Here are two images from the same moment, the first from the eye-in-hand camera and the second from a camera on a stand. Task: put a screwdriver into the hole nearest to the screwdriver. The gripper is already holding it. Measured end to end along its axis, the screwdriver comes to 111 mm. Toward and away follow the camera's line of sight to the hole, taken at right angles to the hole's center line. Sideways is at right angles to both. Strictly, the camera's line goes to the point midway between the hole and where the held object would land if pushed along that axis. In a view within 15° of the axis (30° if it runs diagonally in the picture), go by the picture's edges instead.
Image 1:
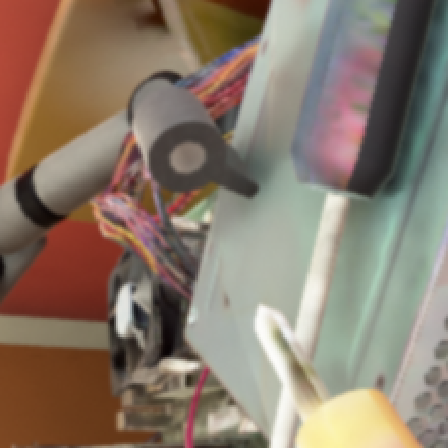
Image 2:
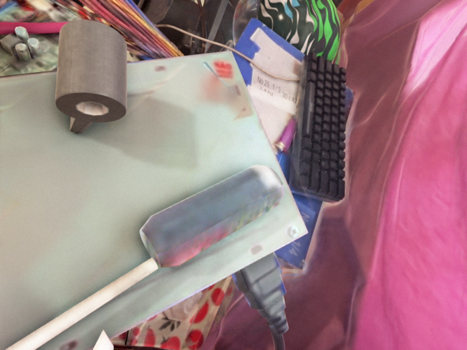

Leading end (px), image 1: [259, 304]
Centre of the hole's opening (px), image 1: [187, 157]
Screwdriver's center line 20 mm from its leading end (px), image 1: [303, 383]
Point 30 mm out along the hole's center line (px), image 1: [215, 214]
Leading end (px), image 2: [103, 329]
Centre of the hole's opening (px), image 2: [92, 108]
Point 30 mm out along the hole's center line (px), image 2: [89, 194]
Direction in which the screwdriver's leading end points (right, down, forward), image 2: [-0.08, -0.98, 0.20]
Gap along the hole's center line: 69.7 mm
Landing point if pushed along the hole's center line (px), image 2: [107, 104]
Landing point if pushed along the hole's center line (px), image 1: [178, 139]

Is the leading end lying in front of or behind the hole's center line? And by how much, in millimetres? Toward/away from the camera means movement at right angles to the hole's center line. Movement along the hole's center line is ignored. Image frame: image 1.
6.4 mm in front

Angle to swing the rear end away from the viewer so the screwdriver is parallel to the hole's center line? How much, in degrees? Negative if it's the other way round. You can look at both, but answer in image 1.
-1

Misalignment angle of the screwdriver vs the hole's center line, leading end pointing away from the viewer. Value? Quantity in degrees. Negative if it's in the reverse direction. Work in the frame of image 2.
-2

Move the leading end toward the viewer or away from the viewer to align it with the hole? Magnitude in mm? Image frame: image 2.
4.4 mm away
